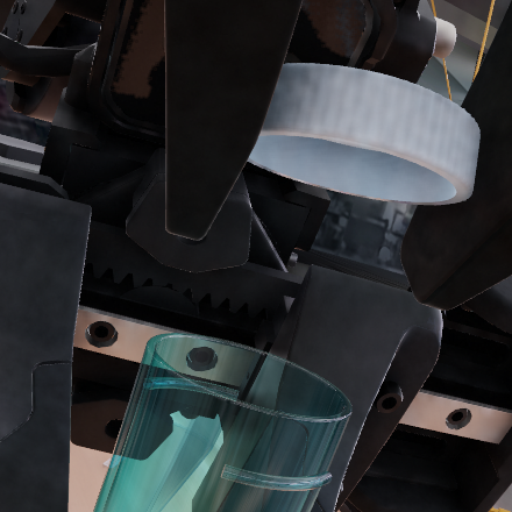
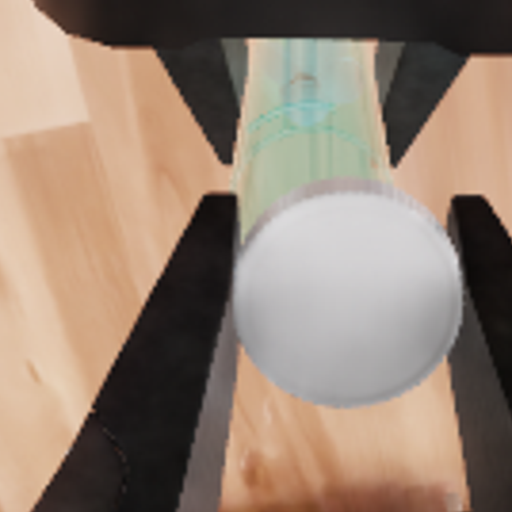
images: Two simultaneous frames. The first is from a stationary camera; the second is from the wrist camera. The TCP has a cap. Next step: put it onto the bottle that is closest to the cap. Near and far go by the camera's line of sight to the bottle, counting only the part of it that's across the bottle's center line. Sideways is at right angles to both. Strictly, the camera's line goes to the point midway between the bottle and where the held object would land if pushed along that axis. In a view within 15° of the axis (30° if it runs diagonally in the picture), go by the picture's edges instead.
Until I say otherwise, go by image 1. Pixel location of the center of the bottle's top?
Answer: (251, 371)
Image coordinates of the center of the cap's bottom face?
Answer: (347, 171)
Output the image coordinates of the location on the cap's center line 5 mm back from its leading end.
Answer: (355, 124)
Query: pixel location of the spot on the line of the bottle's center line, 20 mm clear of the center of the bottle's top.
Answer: (310, 184)
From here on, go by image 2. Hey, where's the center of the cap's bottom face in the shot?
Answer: (346, 284)
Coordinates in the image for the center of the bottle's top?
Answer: (311, 204)
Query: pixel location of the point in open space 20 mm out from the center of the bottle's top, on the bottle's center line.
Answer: (314, 279)
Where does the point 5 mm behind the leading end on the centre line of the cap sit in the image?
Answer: (347, 300)
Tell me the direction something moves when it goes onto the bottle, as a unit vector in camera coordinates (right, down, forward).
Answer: [-0.07, -0.45, 0.89]
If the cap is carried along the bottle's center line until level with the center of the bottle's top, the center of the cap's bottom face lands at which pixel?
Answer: (339, 201)
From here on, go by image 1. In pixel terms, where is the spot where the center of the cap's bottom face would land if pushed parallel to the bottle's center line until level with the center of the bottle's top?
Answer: (282, 377)
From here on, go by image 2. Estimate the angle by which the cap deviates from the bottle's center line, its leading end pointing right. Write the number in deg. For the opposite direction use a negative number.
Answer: 0.2
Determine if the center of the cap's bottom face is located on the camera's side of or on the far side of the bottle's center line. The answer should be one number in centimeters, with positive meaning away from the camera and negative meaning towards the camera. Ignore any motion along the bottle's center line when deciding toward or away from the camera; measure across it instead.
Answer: 0.0
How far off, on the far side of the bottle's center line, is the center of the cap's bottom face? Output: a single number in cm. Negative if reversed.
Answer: 0.0
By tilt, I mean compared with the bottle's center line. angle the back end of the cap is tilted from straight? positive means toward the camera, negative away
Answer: +10.4°
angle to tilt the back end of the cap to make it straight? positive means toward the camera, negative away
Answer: -10.4°
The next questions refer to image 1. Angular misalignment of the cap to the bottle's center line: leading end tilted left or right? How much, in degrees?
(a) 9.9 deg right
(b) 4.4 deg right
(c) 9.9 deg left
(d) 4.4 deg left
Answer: b
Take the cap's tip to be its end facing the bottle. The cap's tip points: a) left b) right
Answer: b
